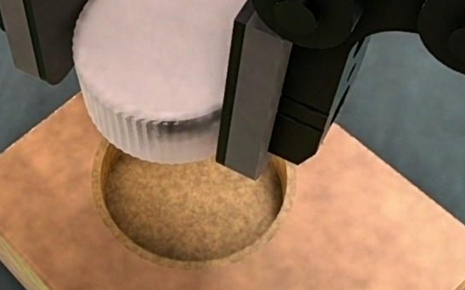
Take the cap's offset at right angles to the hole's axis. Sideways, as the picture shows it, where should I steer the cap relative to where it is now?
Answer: Further right
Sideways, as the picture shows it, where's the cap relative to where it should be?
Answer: Too far left
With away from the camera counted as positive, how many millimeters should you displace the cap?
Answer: -4 mm
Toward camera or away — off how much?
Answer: 4 mm away from the camera.
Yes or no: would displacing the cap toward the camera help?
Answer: Yes
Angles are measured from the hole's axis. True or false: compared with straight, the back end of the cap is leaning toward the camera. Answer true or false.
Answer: true
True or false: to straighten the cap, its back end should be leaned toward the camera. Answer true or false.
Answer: false
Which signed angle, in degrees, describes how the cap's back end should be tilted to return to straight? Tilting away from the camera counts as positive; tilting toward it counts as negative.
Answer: +3°
